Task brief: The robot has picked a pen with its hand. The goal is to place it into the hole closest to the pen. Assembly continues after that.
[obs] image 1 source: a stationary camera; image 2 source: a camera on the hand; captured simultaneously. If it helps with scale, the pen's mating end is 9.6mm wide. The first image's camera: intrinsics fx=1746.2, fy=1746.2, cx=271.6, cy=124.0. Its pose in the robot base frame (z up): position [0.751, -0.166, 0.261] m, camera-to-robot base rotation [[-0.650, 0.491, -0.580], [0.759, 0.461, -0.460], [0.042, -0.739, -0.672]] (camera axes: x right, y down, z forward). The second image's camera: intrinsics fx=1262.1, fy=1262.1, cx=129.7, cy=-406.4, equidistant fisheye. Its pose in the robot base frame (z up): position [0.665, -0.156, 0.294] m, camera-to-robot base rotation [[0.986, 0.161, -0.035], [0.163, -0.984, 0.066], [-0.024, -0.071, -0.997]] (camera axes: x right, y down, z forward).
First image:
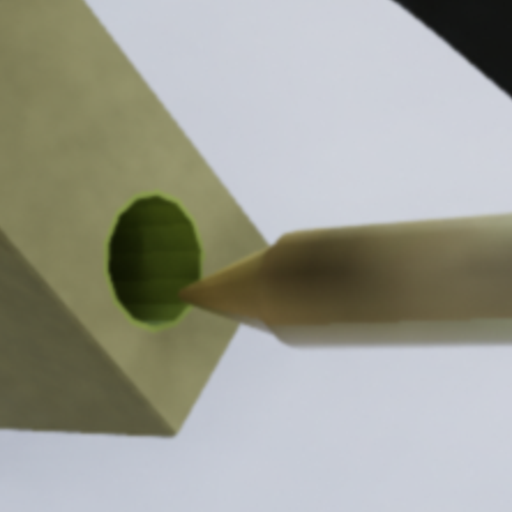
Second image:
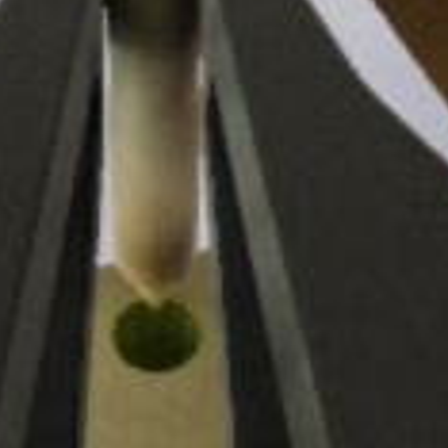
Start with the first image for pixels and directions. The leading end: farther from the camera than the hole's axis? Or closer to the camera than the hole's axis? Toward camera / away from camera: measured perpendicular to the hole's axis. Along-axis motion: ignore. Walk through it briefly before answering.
The first image: leading end at [183, 295], hole at [155, 260]
The second image: leading end at [155, 305], hole at [156, 334]
Let g be the gap along the axis, d the offset away from the first image's camera, and s the offset downward in the first image
s ≈ 3.0 mm
In the first image it looks 2.2 mm out along the axis: 0.7 g + 0.71 d - 0.01 s = 2.2
In the second image it looks -0.1 mm across the axis (right is positive): -0.8 d + 0.6 s = -0.1
Solving: g = 0.8 mm, d = 2.4 mm
So: farther
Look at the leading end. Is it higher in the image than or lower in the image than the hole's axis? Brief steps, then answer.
Leading end at [183, 295], hole at [155, 260]
Gap along the axis ≈ 0.7 mm
Pushed straight in, it lands at [177, 295]
Its miss has a component of 36.0 px down in the image
Scale that way ≈ 11.88 px/mm
Offset = 36.0 / 11.88 = 3.0 mm
So: lower
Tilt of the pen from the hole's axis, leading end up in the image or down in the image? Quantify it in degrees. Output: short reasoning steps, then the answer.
Leading end at [183, 295]
20 mm back along its center line: [365, 286]
If it were straight, that would be at [368, 290]
The difference has a component of 4.4 px up in the image
At about 13.04 px/mm, that's 4.4 / 13.04 = 0.3 mm
Its tail end leans asin(0.3 / 20) = 1° that way, so its leading end points down in the image
So: down, 1 deg
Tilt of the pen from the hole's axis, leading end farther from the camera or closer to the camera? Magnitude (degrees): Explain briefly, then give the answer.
Leading end at [183, 295]
20 mm back along its center line: [365, 286]
If it were straight, that would be at [368, 290]
The difference has a component of 2.1 px closer to the camera
At about 8.11 px/mm, that's 2.1 / 8.11 = 0.3 mm
Its tail end leans asin(0.3 / 20) = 1° that way, so its leading end points farther from the camera
So: farther, 1 deg
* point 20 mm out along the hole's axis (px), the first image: [339, 251]
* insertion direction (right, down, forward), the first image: [-0.75, 0.08, 0.66]
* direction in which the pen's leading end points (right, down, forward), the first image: [-0.74, 0.10, 0.67]
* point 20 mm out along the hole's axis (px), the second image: [156, 252]
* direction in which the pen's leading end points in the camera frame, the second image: [0.02, 0.87, 0.49]
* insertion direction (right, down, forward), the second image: [0.02, 0.88, 0.48]
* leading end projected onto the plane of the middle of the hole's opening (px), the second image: [155, 308]
